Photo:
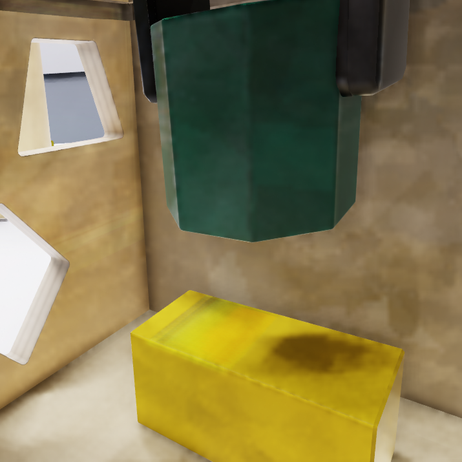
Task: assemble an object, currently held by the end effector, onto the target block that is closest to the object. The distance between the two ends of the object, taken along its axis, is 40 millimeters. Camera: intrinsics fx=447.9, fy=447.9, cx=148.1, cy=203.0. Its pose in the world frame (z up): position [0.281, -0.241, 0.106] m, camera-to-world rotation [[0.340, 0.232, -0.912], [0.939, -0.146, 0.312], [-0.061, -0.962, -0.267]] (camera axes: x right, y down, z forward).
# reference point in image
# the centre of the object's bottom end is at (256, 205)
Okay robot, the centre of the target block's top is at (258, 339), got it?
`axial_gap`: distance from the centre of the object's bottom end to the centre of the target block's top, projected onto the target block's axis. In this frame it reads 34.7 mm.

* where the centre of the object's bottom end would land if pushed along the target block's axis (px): (255, 343)
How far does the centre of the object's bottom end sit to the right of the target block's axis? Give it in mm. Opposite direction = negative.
-1
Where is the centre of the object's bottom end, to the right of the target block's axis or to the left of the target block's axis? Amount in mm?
1 mm left
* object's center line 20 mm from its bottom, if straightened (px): (256, 113)
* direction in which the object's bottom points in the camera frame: [0.12, 0.94, 0.33]
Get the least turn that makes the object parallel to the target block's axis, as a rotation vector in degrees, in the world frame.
[-4, -2, 0]
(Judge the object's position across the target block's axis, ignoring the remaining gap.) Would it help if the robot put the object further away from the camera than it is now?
Yes
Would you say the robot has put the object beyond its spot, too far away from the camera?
No
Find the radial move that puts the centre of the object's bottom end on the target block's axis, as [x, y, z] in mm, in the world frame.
[-1.3, 1.6, 0.0]
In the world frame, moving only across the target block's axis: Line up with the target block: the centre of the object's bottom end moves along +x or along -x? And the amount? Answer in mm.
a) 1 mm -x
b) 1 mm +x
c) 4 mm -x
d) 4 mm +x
a
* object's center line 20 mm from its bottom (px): (252, 114)
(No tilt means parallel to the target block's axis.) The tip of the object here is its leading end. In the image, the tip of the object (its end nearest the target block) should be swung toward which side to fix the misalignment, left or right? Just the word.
left
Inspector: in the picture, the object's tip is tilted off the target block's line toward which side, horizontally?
Right
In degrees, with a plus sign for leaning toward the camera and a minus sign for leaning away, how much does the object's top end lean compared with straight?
+4°
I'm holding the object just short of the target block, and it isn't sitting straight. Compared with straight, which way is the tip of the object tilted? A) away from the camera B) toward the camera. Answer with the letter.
A
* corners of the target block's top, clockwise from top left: (127, 331), (189, 288), (406, 348), (377, 427)
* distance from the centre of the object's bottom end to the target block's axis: 2 mm
